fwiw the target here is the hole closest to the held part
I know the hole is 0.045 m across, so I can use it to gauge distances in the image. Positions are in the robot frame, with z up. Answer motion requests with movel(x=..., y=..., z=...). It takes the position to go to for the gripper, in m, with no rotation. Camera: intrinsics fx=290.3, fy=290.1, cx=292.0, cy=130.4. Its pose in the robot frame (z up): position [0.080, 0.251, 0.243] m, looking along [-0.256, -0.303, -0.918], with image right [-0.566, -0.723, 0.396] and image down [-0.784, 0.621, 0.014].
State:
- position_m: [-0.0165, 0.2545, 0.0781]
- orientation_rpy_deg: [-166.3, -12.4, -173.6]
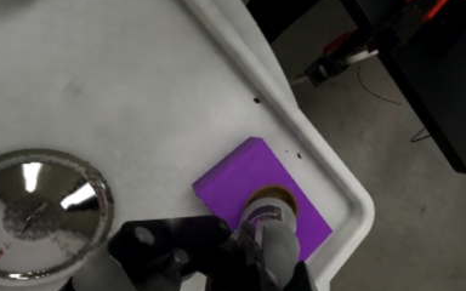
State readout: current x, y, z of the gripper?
[-0.0165, 0.2545, 0.0781]
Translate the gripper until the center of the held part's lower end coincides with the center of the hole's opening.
movel(x=-0.0170, y=0.2466, z=0.0664)
